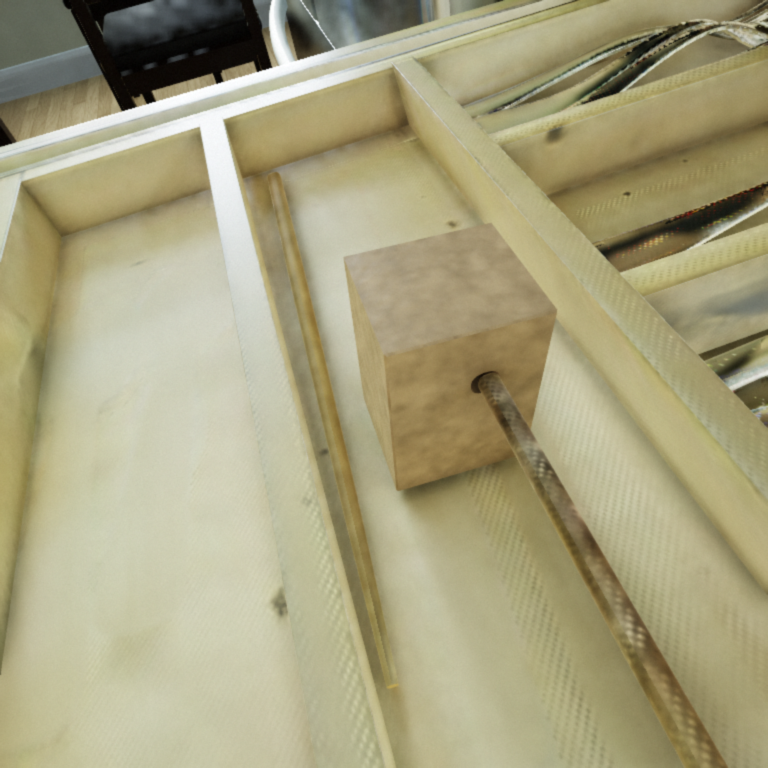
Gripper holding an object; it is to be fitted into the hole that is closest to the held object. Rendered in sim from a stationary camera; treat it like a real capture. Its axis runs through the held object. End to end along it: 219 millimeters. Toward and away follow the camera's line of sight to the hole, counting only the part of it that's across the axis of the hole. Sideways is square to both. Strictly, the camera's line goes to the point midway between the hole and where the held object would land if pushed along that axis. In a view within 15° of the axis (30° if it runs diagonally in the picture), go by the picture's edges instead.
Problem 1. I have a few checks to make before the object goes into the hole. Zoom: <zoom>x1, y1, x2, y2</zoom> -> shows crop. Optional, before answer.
<zoom>430, 340, 590, 500</zoom>
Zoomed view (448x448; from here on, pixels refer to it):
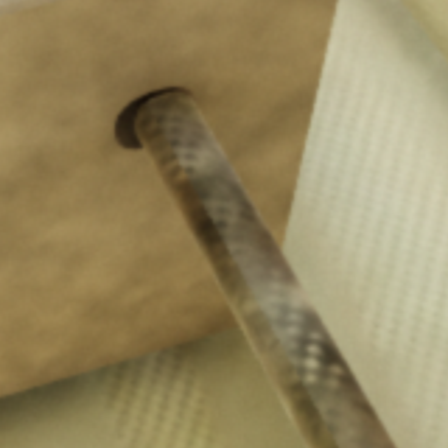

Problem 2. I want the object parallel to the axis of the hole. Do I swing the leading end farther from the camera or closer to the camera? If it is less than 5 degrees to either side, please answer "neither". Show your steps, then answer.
Leading end at [160, 110]
20 mm back along its center line: [268, 300]
If it were straight, that would be at [268, 302]
The difference has a component of 1.7 px closer to the camera
At about 6.49 px/mm, that's 1.7 / 6.49 = 0.3 mm
Its tail end leans asin(0.3 / 20) = 1° that way, so its leading end points farther from the camera
=> neither

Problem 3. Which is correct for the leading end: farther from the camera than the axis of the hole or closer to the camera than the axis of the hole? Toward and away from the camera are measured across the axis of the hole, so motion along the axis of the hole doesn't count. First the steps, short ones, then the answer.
Leading end at [160, 110], hole at [154, 118]
Gap along the axis ≈ 1.5 mm
Pushed straight in, it lands at [153, 97]
Its miss has a component of 19.1 px closer to the camera
Scale that way ≈ 7.03 px/mm
Offset = 19.1 / 7.03 = 2.7 mm
=> closer

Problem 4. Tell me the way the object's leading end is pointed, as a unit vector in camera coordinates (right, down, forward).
[-0.28, -0.71, 0.65]

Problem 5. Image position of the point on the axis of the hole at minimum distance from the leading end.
[161, 131]
